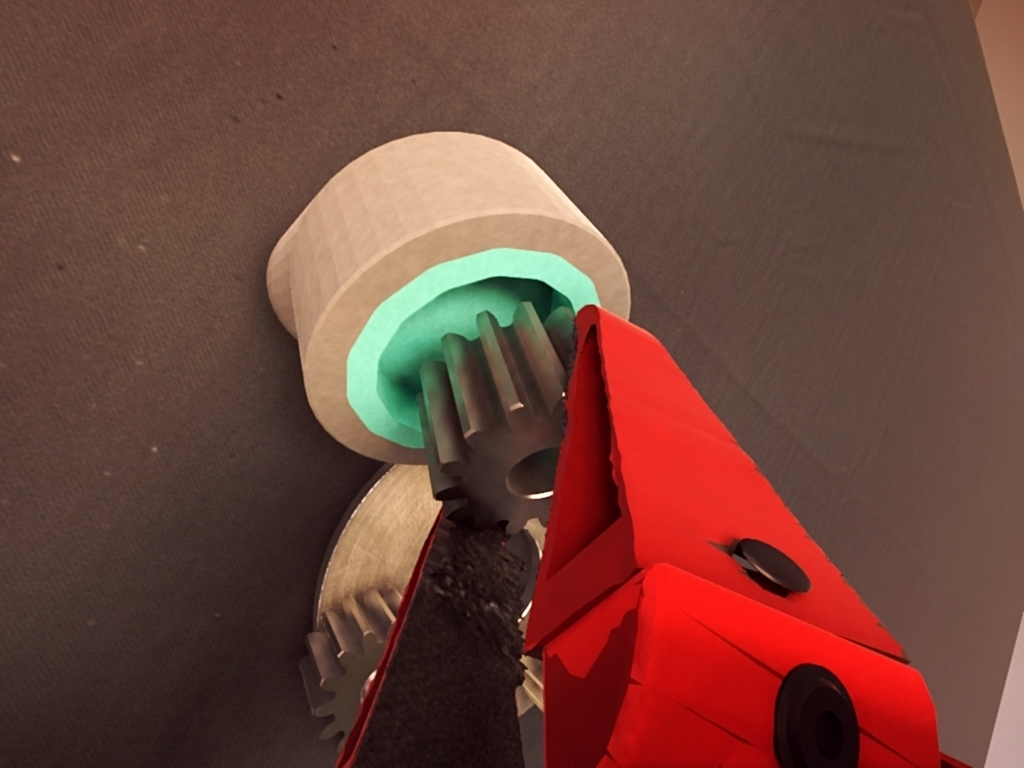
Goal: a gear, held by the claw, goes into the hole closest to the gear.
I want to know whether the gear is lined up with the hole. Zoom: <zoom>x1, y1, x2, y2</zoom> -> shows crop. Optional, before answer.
<zoom>350, 140, 770, 560</zoom>
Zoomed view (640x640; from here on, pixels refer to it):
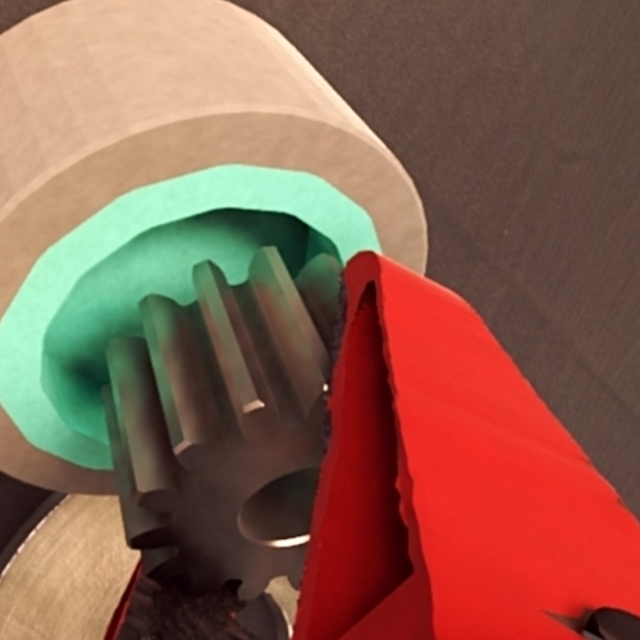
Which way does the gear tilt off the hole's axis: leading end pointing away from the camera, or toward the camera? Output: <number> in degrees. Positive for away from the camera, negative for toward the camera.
6
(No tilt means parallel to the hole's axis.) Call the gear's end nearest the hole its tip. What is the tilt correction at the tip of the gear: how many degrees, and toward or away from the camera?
6° toward the camera
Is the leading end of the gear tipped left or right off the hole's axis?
right
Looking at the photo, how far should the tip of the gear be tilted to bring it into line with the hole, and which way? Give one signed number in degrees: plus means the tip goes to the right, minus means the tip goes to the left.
-5°
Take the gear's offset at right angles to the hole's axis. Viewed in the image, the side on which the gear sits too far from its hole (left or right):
Right
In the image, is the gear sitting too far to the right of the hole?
Yes
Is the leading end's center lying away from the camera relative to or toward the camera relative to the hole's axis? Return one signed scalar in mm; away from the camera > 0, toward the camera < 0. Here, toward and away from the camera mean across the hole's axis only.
1.3
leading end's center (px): (247, 367)
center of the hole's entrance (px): (204, 344)
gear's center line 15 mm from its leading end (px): (276, 444)
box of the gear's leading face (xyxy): [102, 245, 383, 460]
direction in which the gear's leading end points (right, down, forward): [-0.25, -0.69, 0.68]
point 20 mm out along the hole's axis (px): (253, 447)
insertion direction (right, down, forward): [-0.36, -0.71, 0.61]
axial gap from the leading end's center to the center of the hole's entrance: 6.5 mm
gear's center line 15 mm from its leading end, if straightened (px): (288, 446)
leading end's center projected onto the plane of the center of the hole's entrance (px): (232, 336)
